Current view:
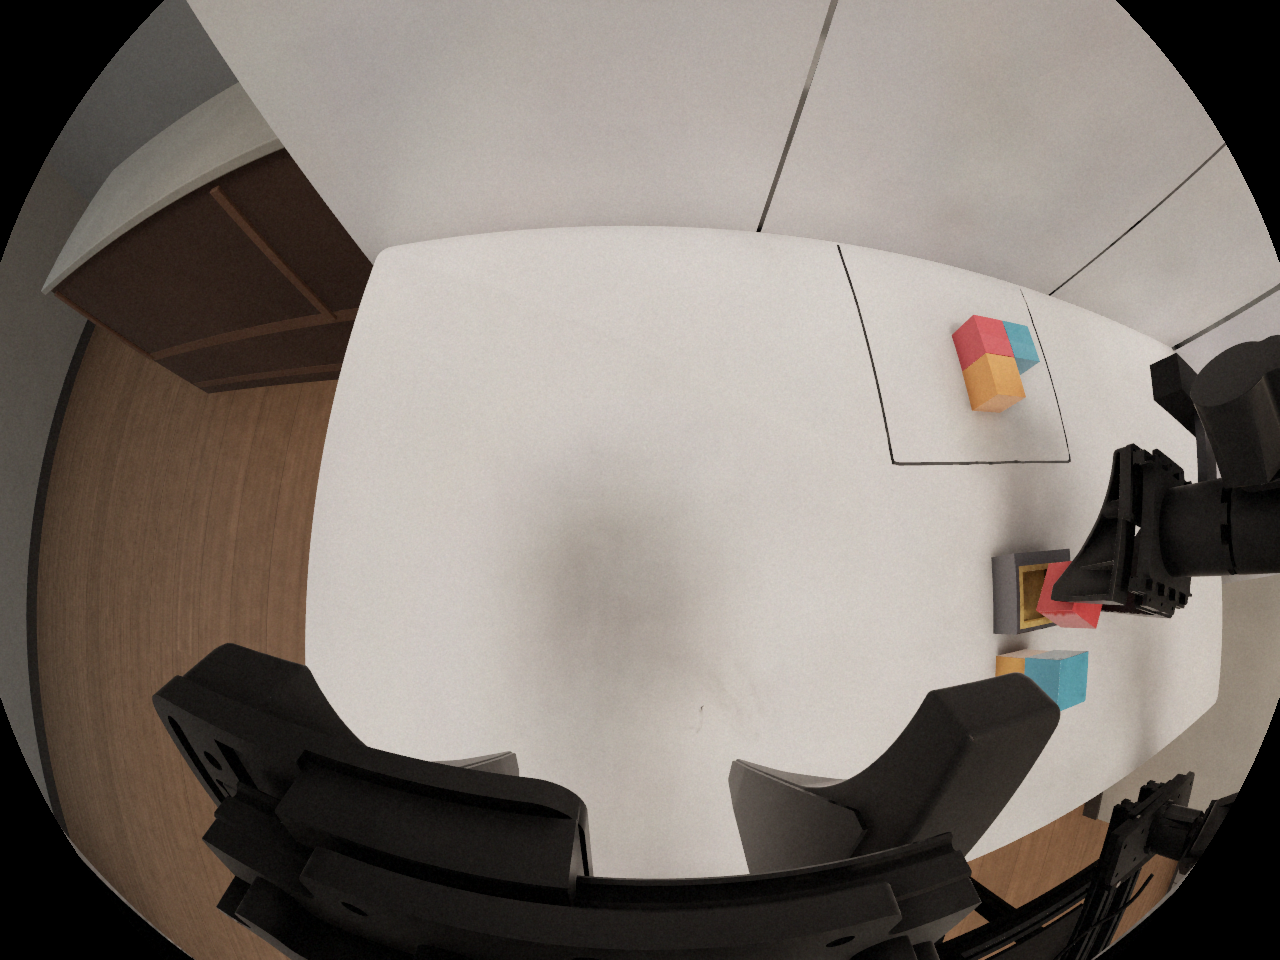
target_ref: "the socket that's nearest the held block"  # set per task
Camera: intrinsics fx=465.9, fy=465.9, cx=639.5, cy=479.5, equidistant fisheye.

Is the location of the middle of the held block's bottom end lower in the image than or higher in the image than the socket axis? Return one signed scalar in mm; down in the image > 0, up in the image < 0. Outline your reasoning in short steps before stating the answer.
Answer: Leading end at [1055, 595], socket at [1038, 594]
Gap along the axis ≈ 20.0 mm
Pushed straight in, it lands at [1038, 597]
Its miss has a component of 2.3 px down in the image
Scale that way ≈ 1.2 px/mm
Offset = 2.3 / 1.2 = 1.9 mm
Final answer: +1.9
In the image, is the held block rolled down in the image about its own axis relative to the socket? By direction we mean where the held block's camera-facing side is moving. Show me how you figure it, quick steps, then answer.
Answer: Across its leading end, its midline runs from [1048, 619] to [1061, 573]
Matched to the socket, that would run from [1055, 620] to [1054, 571]
So it's rolled about 27° up in the image
Final answer: no
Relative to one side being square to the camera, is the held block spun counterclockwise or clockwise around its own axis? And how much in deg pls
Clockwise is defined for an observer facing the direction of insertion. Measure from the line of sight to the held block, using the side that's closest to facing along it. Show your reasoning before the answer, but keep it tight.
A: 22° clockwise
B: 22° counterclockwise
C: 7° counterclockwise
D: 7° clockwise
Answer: Across its leading end, its midline runs from [1048, 619] to [1061, 573]
Square to the camera, that would run from [1053, 620] to [1056, 571]
So it's rolled about 22° clockwise
Final answer: A
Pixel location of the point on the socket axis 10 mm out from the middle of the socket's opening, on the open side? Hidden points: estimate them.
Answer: [1047, 594]
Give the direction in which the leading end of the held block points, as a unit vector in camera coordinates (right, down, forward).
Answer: [0.00, 0.21, 0.98]
